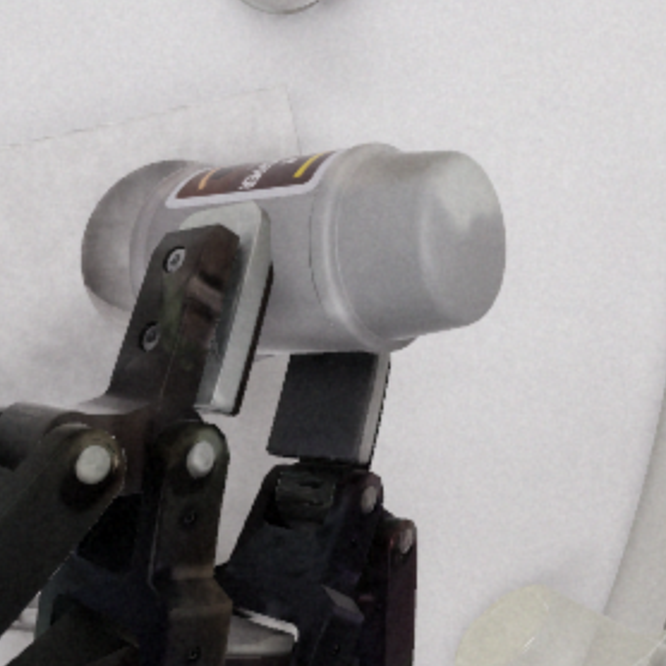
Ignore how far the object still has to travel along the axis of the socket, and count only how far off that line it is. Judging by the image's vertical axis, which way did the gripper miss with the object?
Up
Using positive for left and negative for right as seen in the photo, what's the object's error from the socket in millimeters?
-3 mm
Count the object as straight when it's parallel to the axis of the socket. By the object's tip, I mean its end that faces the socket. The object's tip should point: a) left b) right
b
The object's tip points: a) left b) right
a
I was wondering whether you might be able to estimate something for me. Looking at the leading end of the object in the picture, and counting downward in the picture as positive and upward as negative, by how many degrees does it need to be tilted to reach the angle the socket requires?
-9°
